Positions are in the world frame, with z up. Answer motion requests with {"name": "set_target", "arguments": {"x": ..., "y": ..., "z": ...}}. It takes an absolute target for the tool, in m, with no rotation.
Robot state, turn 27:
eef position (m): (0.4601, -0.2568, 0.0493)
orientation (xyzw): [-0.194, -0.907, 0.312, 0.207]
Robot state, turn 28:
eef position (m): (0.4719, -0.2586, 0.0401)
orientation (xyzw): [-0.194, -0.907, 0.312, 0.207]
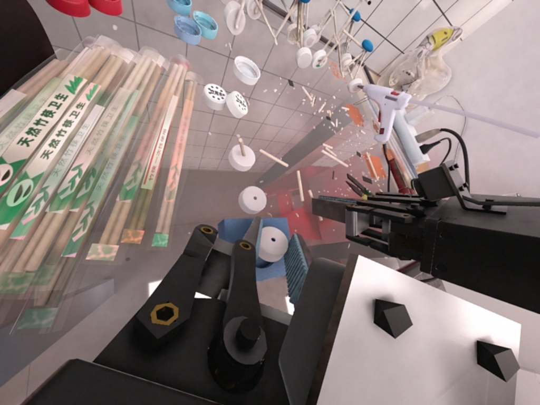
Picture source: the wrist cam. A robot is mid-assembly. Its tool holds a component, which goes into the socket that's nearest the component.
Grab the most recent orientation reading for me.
[-0.194, -0.907, 0.312, 0.207]
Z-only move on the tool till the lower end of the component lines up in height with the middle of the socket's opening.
{"name": "set_target", "arguments": {"x": 0.4719, "y": -0.2586, "z": 0.0335}}
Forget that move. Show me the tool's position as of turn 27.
(0.4601, -0.2568, 0.0493)
